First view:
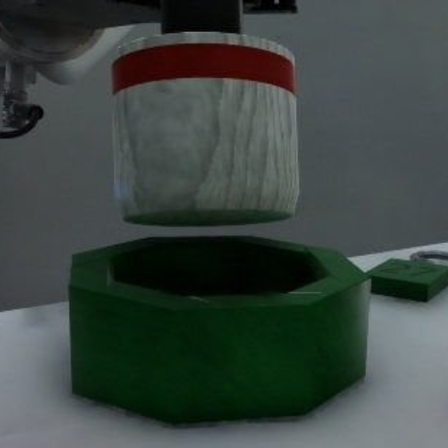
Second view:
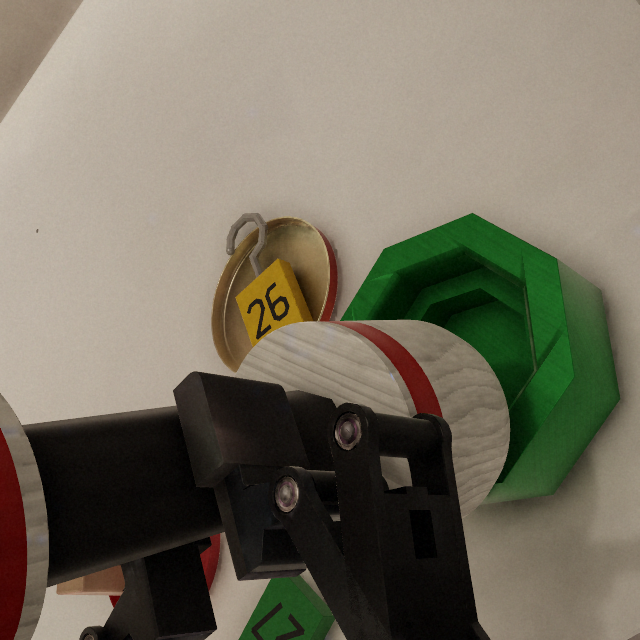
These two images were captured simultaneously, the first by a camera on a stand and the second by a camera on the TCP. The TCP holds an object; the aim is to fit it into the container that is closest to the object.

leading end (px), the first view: (209,218)
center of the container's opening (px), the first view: (218,265)
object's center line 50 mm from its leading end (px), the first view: (203,47)
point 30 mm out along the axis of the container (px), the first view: (220,153)
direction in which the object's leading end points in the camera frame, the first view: [0.04, 1.00, -0.02]
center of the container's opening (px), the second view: (435,351)
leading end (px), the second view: (422,420)
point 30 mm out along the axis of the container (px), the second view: (368,323)
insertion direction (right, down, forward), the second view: [0.67, 0.26, 0.70]
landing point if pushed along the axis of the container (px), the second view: (441,426)
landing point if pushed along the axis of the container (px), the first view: (208,248)
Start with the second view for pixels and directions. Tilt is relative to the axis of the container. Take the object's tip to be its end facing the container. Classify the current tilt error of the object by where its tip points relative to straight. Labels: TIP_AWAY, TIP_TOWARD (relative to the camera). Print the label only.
TIP_AWAY
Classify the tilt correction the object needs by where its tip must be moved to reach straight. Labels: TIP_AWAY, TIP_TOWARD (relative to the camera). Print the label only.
TIP_TOWARD
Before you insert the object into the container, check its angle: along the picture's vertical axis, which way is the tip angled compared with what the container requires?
Up
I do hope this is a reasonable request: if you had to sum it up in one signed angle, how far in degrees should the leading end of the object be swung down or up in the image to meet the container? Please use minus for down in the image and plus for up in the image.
-14°
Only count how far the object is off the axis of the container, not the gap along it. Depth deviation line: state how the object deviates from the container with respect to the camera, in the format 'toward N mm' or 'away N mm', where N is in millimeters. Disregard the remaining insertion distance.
toward 10 mm
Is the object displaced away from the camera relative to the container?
No
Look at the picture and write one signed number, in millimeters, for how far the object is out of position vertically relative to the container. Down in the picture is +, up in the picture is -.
+18 mm
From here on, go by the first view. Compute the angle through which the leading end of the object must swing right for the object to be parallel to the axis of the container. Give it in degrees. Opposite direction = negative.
-3
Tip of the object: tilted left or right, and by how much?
Right by 3°
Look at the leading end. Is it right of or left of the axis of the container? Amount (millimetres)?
left, 3 mm
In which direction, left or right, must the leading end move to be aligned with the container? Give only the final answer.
right
